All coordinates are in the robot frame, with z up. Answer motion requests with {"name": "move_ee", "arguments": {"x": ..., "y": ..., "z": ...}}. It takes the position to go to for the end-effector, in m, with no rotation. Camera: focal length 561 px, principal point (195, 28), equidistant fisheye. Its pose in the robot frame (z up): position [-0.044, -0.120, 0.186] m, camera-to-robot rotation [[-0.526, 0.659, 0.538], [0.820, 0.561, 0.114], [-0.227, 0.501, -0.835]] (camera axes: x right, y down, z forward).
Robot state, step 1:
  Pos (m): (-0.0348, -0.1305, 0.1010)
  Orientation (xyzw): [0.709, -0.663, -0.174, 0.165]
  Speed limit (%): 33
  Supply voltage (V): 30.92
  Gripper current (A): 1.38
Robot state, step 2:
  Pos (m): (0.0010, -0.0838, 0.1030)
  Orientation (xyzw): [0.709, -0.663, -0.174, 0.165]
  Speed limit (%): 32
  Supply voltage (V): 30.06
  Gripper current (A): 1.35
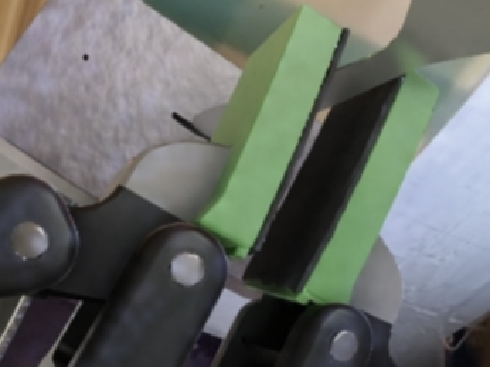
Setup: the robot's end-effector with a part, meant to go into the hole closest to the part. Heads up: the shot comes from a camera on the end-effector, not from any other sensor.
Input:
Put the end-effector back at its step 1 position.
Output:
{"name": "move_ee", "arguments": {"x": -0.0348, "y": -0.1305, "z": 0.1010}}
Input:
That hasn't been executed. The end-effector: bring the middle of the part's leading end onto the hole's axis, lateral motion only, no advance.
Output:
{"name": "move_ee", "arguments": {"x": 0.0008, "y": -0.0875, "z": 0.1027}}
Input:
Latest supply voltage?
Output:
30.06 V
